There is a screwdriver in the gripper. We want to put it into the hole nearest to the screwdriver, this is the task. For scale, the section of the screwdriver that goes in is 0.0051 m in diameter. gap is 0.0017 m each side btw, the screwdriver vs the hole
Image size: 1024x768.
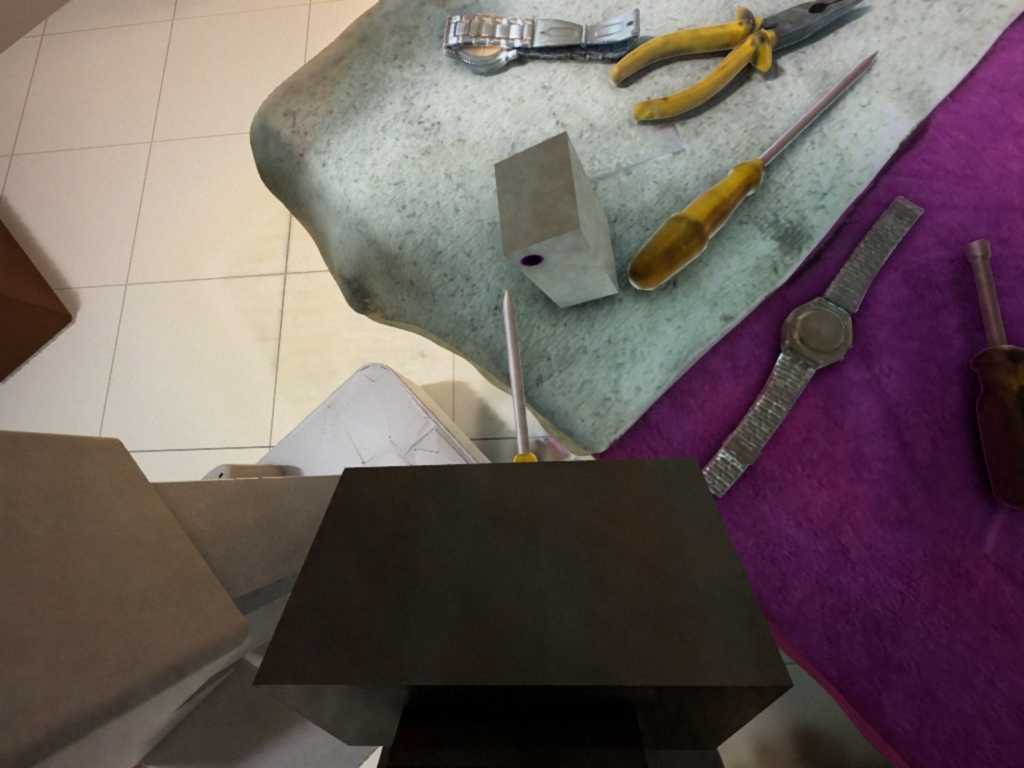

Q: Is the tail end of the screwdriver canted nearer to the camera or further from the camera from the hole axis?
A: Further
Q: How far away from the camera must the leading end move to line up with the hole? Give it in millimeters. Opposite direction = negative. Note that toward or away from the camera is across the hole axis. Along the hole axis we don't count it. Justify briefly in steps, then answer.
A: Leading end at (506, 290), hole at (532, 260)
Gap along the axis ≈ 13.1 mm
Pushed straight in, it lands at (504, 262)
Its miss has a component of 1.6 px nearer to the camera
Scale that way ≈ 1.14 px/mm
Offset = 1.6 / 1.14 = 1.4 mm
Answer: +1.4
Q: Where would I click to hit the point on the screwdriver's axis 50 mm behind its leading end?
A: (519, 405)
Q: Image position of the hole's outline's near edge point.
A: (531, 255)
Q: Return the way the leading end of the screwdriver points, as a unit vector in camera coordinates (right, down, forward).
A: [-0.10, -0.99, 0.08]
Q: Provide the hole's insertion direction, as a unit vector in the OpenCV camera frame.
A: [-0.10, -0.97, 0.21]
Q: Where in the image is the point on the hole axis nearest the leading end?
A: (535, 288)
